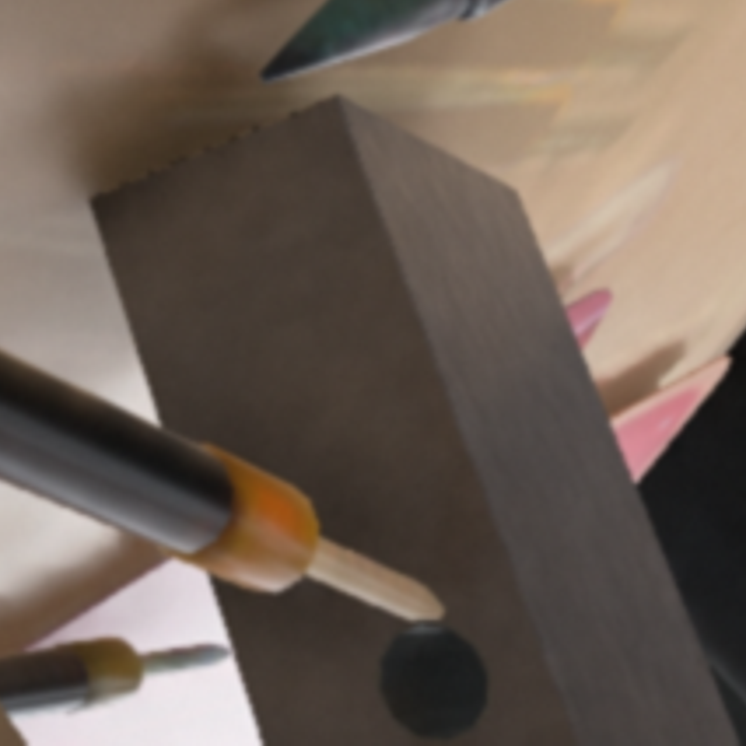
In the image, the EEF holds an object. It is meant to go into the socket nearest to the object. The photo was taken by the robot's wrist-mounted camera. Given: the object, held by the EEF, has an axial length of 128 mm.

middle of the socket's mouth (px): (433, 682)
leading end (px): (436, 611)
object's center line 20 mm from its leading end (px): (279, 540)
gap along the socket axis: 2.0 mm
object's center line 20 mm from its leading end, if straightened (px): (332, 617)
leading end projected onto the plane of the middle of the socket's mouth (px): (445, 610)
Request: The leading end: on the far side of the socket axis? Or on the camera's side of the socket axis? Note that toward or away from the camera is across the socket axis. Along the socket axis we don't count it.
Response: camera's side
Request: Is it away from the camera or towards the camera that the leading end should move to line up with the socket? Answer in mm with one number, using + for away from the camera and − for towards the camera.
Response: 1.6
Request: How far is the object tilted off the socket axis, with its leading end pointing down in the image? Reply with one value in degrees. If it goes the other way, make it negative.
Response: 13
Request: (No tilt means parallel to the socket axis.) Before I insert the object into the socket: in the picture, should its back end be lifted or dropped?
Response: Dropped
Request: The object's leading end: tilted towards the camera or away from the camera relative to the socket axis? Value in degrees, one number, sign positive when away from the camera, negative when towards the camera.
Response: -7
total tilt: 15°
